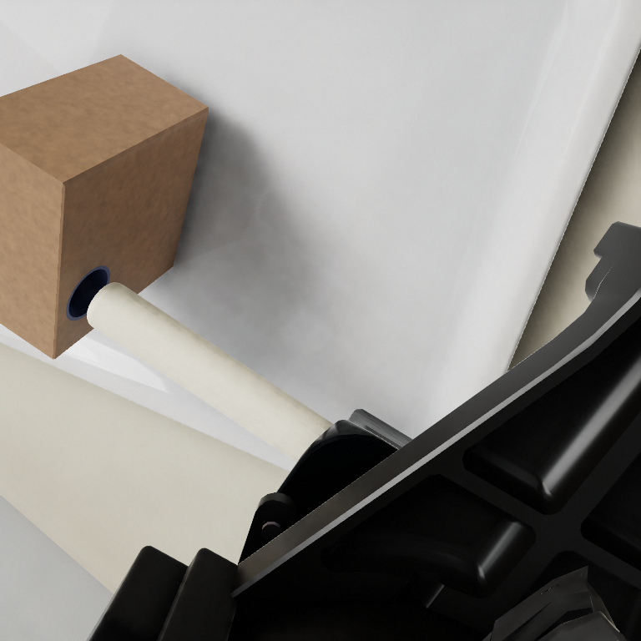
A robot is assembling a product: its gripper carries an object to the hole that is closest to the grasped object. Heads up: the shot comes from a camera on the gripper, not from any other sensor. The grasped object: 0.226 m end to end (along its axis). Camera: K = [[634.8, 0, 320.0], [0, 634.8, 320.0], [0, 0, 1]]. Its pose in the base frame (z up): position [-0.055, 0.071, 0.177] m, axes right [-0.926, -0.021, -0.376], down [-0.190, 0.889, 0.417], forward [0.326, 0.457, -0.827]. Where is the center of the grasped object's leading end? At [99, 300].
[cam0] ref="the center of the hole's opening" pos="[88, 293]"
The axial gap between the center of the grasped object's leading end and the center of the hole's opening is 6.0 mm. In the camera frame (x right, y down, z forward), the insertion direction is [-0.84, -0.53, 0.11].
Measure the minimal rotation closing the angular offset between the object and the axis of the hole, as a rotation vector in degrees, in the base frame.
[1, 3, 3]

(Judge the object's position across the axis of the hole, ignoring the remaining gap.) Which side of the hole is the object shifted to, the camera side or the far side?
The camera side, 5.2 mm.

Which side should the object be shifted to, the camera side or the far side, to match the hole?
The far side, 5.2 mm.

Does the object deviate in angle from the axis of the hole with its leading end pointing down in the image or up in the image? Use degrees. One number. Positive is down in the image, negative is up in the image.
-0.1

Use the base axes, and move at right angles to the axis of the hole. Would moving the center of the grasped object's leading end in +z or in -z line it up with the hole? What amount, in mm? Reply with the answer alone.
-z, 3.7 mm

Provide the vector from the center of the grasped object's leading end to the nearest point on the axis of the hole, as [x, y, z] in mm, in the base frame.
[1.5, 3.3, -3.7]

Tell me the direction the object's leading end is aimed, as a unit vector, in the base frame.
[0.89, -0.45, 0.06]

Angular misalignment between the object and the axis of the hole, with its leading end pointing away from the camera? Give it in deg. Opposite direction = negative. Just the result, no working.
-4.5

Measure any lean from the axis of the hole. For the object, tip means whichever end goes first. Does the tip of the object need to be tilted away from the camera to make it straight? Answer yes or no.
yes
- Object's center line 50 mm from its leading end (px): [251, 400]
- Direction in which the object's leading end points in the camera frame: [-0.84, -0.55, 0.04]
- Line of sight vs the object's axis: 71.0°
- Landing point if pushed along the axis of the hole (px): [81, 288]
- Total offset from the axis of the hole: 5.2 mm
